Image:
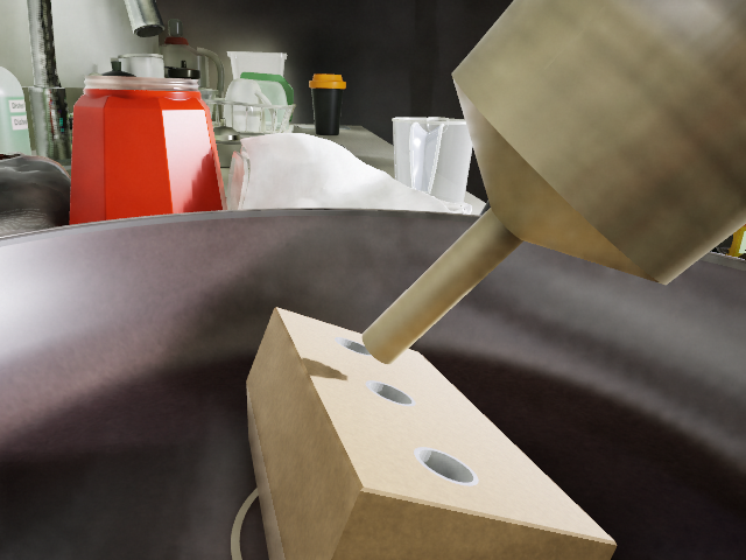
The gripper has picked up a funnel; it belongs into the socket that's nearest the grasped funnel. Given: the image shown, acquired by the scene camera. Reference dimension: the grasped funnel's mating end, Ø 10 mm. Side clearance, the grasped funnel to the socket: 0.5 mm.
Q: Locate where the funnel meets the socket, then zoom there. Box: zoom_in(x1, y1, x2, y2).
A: zoom_in(220, 140, 520, 440)
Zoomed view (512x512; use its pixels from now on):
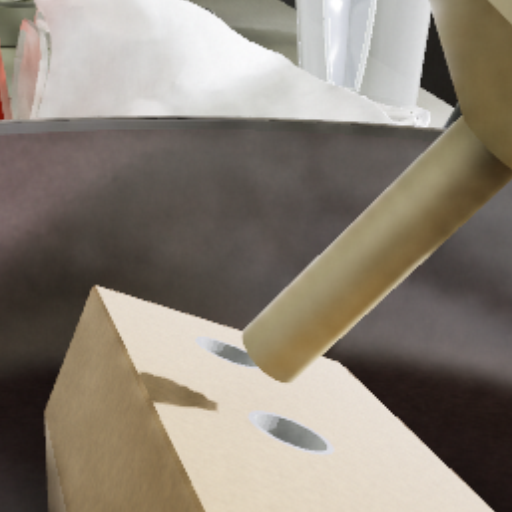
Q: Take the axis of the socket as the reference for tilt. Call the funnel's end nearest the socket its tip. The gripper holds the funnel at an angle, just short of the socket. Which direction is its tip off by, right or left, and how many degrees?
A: Left, 22 degrees
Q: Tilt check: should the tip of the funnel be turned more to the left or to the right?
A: right
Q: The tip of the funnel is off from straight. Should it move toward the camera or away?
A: toward
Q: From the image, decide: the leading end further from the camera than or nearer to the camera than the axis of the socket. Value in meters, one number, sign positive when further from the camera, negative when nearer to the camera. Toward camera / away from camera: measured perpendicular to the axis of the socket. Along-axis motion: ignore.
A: 0.0007
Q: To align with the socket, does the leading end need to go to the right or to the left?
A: right
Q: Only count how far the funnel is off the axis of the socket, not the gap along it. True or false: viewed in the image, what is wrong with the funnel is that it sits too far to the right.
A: False
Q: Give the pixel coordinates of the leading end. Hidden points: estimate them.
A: [269, 354]
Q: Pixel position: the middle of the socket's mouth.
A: [291, 432]
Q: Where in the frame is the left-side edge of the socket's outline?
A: [254, 416]
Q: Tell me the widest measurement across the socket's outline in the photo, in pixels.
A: 79 px
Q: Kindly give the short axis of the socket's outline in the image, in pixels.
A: 22 px
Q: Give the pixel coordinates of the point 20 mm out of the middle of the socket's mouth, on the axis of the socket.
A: [345, 301]
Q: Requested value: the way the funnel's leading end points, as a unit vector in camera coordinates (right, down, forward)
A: [-0.64, 0.66, 0.39]
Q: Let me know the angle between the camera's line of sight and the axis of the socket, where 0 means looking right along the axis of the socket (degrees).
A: 74 degrees
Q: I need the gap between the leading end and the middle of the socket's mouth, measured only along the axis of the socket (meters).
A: 0.0089 m
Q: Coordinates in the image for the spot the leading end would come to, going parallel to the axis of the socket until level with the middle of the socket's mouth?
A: [246, 411]
